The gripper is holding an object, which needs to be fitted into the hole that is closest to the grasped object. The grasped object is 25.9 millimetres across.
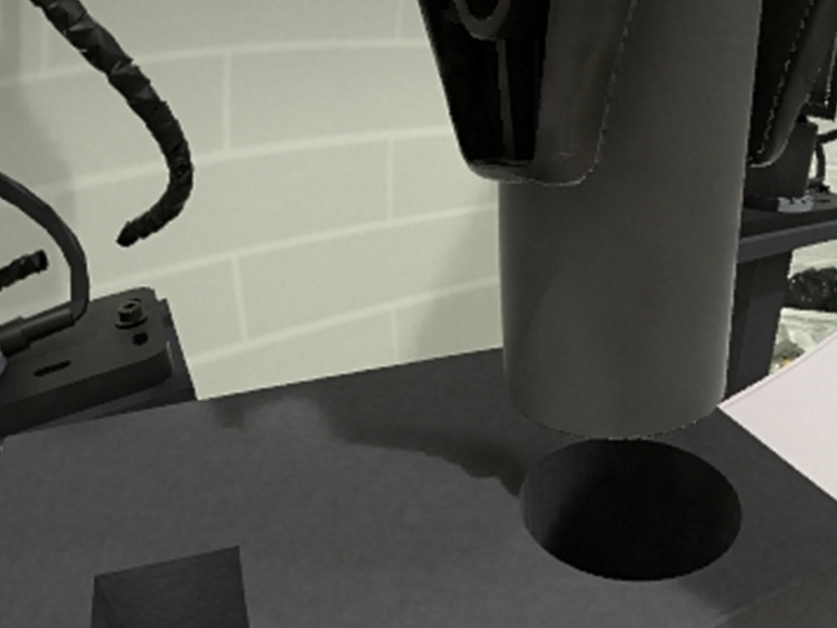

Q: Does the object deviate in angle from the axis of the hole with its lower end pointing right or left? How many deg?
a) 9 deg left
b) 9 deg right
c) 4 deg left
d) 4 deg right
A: d
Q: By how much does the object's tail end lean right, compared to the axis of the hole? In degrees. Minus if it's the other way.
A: -4
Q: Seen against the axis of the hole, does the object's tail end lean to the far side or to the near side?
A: far side
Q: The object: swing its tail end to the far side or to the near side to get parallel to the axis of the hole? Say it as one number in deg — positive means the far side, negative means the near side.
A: -2
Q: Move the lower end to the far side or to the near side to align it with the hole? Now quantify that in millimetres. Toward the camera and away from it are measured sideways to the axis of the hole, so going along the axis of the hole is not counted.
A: near side, 4 mm
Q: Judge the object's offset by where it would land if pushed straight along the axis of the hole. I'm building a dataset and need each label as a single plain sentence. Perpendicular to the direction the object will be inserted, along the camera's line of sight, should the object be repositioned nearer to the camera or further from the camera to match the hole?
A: It should be repositioned nearer to the camera.
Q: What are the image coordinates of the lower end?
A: (615, 382)
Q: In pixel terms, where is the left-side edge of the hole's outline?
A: (519, 489)
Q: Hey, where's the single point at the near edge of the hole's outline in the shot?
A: (628, 581)
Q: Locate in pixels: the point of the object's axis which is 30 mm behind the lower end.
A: (623, 122)
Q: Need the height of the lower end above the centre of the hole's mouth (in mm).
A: 15 mm
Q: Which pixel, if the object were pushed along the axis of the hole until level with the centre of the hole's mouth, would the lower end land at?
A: (608, 480)
